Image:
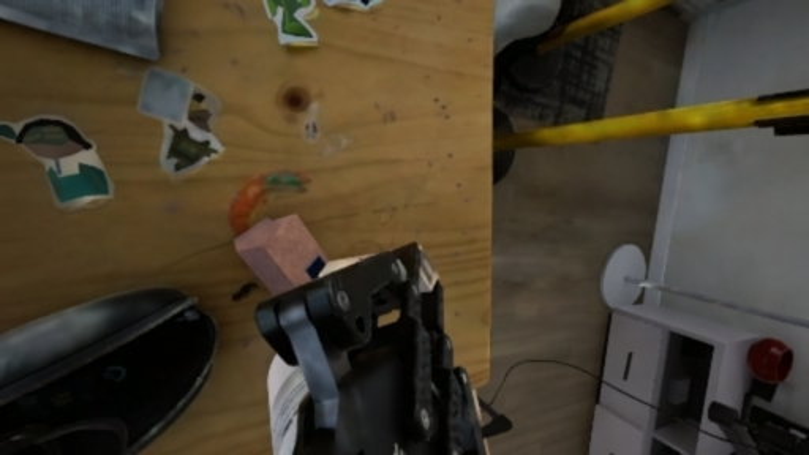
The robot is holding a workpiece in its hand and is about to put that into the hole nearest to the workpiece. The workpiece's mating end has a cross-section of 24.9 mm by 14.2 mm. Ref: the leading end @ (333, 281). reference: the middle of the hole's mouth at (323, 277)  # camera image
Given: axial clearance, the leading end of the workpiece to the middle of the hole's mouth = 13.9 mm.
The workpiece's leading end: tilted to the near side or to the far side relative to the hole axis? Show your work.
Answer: If it were straight, the workpiece would be seen about 42° from end-on
It's seen about 44° from end-on
Its tail end leans 44 - 42 = 2° to the far side, so its leading end points to the near side
Final answer: Near side
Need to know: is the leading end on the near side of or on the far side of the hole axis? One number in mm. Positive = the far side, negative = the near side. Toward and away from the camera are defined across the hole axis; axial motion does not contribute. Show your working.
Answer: Leading end at (333, 281), hole at (323, 277)
Gap along the axis ≈ 13.9 mm
Pushed straight in, it lands at (319, 282)
Its miss has a component of 3.6 px to the near side
Scale that way ≈ 1.11 px/mm
Offset = 3.6 / 1.11 = 3.2 mm
Final answer: -3.2
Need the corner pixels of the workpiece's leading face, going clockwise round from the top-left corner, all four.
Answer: (328, 261), (347, 286), (338, 301), (317, 276)
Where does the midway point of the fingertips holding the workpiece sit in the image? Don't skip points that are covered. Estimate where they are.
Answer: (413, 270)
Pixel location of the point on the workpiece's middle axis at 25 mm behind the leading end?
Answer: (360, 277)
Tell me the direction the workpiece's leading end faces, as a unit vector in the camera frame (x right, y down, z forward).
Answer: [-0.82, 0.18, 0.55]
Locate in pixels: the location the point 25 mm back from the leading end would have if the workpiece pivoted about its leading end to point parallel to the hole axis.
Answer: (359, 278)
